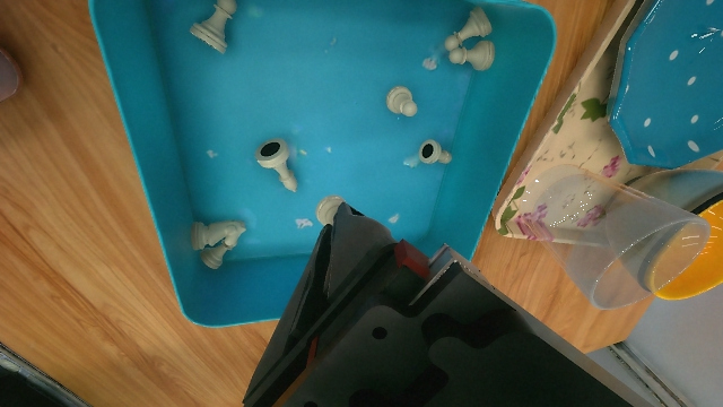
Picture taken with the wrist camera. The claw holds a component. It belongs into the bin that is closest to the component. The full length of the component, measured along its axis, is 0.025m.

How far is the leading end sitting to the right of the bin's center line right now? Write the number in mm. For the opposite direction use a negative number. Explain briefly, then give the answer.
Leading end at [330, 209], bin at [349, 196]
Gap along the axis ≈ 4.0 mm
Pushed straight in, it lands at [329, 204]
Its miss has a component of 21.7 px to the left
Scale that way ≈ 1.96 px/mm
Offset = 21.7 / 1.96 = 11.1 mm
Answer: -11.1
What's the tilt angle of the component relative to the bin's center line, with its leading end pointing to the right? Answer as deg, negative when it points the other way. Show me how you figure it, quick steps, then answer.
Leading end at [330, 209]
10 mm back along its center line: [338, 219]
If it were straight, that would be at [334, 221]
The difference has a component of 4.9 px to the right
At about 2.11 px/mm, that's 4.9 / 2.11 = 2.3 mm
Its tail end leans asin(2.3 / 10) = 13° that way, so its leading end points to the left
Answer: -13
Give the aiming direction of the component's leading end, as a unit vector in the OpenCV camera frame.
[-0.46, -0.46, 0.76]
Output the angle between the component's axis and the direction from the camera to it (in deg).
37
